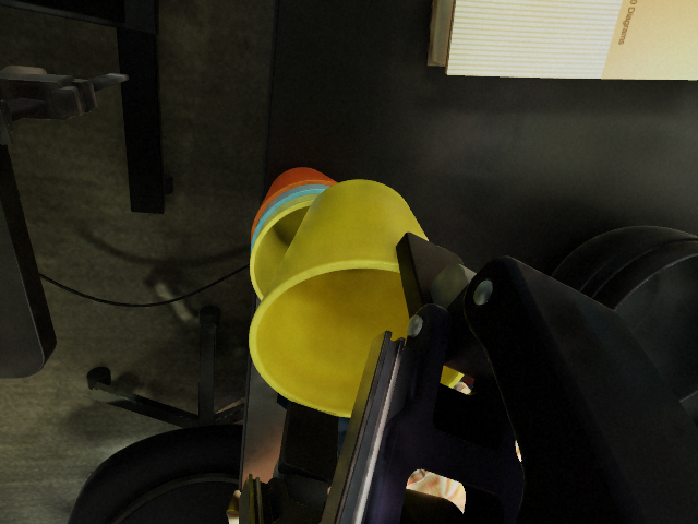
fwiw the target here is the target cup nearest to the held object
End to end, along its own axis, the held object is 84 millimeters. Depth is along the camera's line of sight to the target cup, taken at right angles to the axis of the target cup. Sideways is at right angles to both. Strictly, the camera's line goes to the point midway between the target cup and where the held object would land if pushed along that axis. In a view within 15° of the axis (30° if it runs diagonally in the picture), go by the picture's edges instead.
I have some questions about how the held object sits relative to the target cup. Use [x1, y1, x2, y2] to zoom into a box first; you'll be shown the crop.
[140, 70, 530, 460]
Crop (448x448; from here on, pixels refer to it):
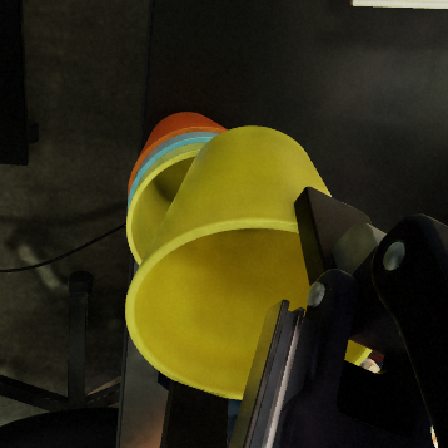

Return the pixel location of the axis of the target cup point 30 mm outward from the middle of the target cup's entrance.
(219, 259)

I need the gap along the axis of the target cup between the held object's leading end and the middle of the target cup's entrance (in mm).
9.1 mm

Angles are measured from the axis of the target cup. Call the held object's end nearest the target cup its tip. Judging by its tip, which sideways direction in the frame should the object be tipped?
Left

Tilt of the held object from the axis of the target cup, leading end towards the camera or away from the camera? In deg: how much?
towards, 4.9°

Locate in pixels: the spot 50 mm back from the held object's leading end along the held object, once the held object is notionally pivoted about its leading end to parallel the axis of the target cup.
(282, 233)

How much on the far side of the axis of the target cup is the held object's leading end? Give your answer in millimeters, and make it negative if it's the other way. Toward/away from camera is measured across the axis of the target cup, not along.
-18.0

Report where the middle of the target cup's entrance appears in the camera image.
(209, 227)

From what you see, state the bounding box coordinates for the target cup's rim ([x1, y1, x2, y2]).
[131, 154, 282, 290]

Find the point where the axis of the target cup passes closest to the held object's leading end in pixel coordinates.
(212, 236)

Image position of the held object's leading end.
(251, 181)

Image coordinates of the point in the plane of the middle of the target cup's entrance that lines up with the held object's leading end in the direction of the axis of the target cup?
(247, 174)

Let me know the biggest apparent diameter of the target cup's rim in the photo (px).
152 px

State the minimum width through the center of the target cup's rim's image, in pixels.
134 px
